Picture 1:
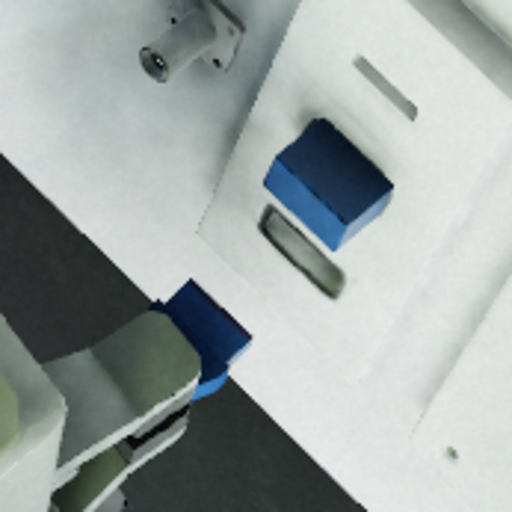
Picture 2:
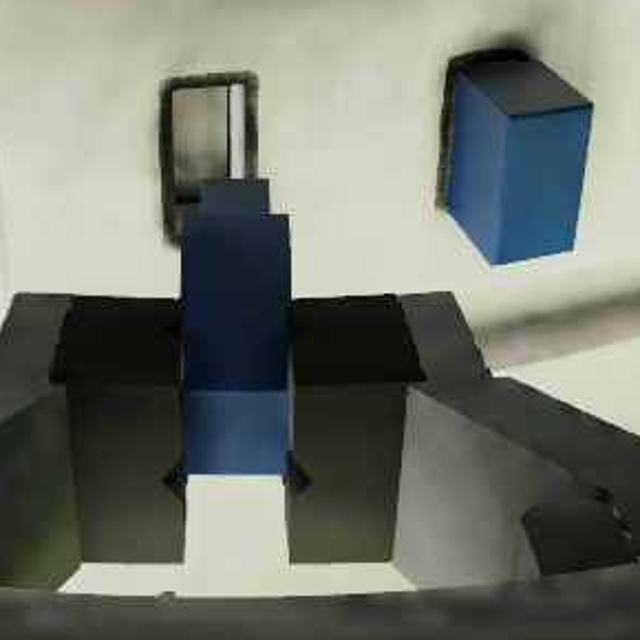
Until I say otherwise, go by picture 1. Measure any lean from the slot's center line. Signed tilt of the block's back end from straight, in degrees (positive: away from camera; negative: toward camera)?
+11°
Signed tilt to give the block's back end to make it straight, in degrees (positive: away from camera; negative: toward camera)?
-11°
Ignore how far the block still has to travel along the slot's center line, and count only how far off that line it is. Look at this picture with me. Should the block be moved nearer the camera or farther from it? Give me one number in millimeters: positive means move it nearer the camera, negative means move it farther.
+2.1 mm
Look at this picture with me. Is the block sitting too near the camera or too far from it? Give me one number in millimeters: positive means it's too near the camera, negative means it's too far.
-2.1 mm
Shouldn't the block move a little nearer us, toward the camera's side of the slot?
Yes
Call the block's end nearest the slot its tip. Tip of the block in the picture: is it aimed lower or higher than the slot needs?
higher
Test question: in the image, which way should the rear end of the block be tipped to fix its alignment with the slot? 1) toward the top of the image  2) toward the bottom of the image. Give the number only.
1
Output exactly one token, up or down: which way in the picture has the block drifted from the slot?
up
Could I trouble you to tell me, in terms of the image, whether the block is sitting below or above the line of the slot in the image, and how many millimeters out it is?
Above, 1.3 mm
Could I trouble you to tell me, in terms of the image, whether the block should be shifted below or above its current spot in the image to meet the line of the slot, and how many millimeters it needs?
Below, 1.3 mm
